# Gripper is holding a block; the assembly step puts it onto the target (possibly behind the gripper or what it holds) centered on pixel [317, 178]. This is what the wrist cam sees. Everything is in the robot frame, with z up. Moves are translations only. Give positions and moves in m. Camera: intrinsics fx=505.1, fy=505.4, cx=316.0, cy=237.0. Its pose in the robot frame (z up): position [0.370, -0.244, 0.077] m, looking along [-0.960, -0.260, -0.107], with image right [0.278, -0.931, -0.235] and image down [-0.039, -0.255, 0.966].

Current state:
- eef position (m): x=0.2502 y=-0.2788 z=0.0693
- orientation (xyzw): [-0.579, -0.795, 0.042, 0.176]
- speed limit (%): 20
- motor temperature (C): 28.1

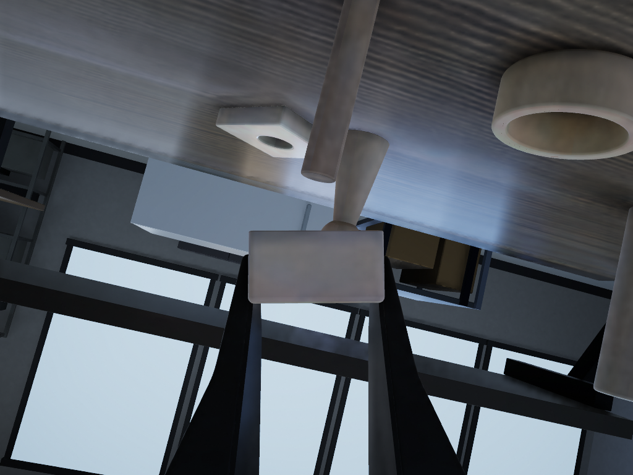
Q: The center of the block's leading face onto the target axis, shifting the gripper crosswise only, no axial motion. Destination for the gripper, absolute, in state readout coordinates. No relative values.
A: x=0.2537 y=-0.2749 z=0.0693
